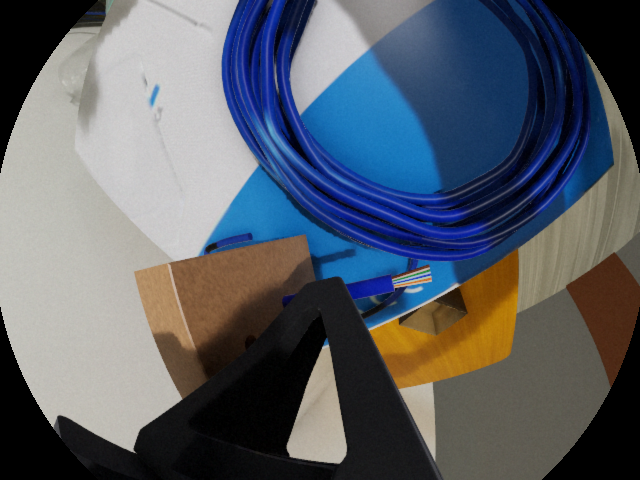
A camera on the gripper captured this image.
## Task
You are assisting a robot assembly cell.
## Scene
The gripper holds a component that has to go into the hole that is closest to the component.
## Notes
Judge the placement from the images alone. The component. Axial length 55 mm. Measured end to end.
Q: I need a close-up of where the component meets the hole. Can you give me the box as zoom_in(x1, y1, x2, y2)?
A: zoom_in(190, 240, 330, 380)
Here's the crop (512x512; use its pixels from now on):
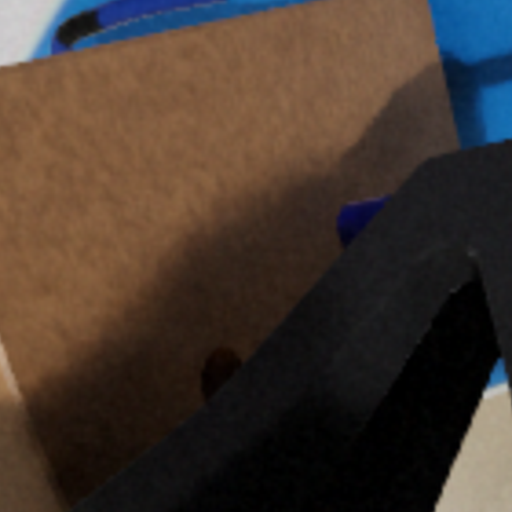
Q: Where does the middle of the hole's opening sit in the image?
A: (224, 382)
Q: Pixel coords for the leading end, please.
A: (353, 230)
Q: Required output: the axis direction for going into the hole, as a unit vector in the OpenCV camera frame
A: [-0.93, 0.19, 0.32]
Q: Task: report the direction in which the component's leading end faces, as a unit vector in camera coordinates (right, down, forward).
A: [-0.90, 0.26, 0.36]
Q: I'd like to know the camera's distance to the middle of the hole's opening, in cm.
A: 9.5 cm
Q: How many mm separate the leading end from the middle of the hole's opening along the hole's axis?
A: 14.2 mm
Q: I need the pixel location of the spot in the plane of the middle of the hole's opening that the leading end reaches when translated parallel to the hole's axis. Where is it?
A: (248, 237)
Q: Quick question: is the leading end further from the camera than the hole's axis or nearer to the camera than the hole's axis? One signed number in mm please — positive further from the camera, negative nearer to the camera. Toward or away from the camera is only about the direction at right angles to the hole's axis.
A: +5.4
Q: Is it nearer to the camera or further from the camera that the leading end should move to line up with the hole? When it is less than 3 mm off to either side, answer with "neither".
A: nearer
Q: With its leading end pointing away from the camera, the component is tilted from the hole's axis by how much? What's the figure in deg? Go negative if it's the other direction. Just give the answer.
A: +4
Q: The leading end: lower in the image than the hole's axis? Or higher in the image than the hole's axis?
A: higher
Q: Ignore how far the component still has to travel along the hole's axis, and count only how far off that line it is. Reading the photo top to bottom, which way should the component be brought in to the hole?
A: Toward the bottom
